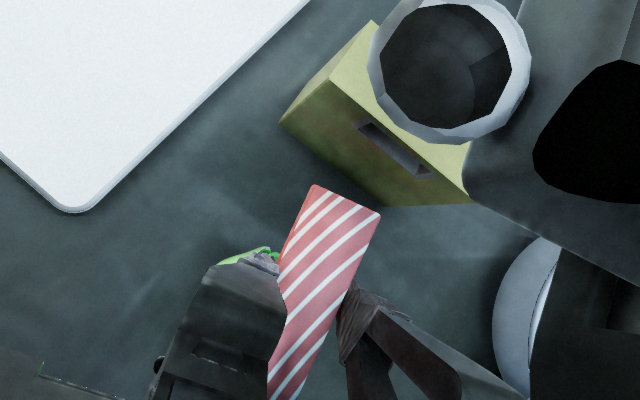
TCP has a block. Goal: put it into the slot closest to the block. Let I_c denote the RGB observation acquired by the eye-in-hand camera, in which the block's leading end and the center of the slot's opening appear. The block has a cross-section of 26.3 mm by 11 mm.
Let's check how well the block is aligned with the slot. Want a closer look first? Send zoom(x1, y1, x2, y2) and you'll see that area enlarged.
zoom(120, 20, 500, 400)
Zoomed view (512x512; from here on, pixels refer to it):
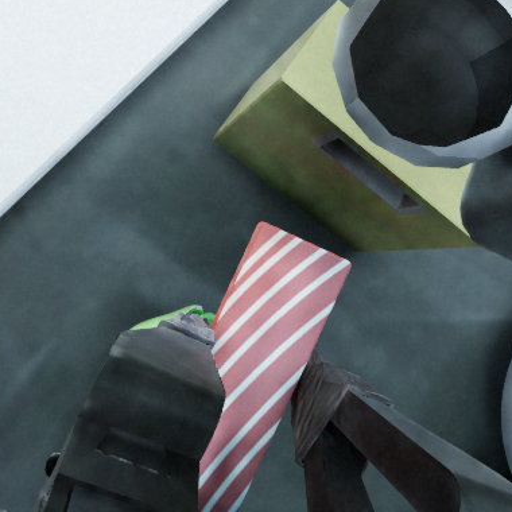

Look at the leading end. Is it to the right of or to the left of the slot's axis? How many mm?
Left, 4.2 mm

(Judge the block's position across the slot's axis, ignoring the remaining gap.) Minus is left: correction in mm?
4.2 mm

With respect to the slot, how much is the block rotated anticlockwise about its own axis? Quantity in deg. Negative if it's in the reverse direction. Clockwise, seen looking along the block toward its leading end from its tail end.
7

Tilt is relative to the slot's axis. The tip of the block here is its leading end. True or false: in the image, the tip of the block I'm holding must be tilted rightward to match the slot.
True

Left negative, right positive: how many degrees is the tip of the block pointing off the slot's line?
-9°

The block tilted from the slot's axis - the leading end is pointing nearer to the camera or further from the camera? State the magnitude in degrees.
Nearer, 13°

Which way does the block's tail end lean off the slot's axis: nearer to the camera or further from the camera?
Further

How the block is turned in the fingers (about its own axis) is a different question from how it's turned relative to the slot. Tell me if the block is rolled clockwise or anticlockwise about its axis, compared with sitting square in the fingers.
Anticlockwise

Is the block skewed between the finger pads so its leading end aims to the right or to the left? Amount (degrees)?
0°

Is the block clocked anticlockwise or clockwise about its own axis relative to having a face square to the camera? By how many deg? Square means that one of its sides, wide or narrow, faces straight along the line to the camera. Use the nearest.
Clockwise, 10°
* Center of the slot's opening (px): (368, 175)
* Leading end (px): (305, 240)
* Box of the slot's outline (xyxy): [319, 137, 419, 209]
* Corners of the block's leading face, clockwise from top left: (259, 219), (263, 221), (353, 263), (344, 259)
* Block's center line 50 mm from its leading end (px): (227, 409)
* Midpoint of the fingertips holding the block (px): (251, 346)
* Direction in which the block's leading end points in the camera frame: [0.42, -0.91, -0.02]
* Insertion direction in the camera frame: [0.56, -0.80, 0.20]
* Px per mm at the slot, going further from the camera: 1.3
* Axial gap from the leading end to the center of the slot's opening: 25.2 mm
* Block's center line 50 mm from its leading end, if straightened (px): (196, 400)
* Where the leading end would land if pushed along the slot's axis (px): (355, 167)
